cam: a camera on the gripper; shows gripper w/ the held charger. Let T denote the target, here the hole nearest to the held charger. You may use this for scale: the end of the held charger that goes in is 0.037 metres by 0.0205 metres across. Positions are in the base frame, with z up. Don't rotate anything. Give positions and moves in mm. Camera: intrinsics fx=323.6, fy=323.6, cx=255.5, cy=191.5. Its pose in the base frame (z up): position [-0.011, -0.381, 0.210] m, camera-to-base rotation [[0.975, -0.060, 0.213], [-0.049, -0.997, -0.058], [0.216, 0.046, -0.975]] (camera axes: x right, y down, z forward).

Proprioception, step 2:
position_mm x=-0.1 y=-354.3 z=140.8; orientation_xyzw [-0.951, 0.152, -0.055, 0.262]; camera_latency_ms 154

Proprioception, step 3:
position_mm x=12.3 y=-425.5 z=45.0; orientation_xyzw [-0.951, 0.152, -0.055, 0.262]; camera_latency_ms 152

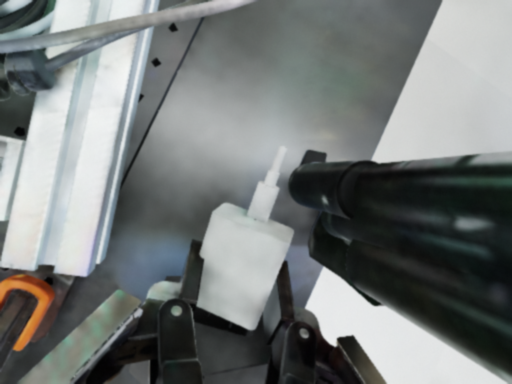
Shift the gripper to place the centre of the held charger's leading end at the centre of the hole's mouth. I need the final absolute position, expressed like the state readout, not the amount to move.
x=12.2 y=-424.3 z=40.8

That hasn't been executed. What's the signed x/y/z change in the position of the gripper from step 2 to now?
x=12.4 y=-71.2 z=-95.8

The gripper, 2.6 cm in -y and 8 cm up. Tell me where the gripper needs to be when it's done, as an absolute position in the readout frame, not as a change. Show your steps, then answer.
Now at x=12.3 y=-425.5 z=45.0
Move by x=0.0 y=-26.0 z=80.0
x: 12.3 + 0.0 = 12.3
y: -425.5 - 26.0 = -451.5
z: 45.0 + 80.0 = 125.0
So: x=12.3 y=-451.5 z=125.0
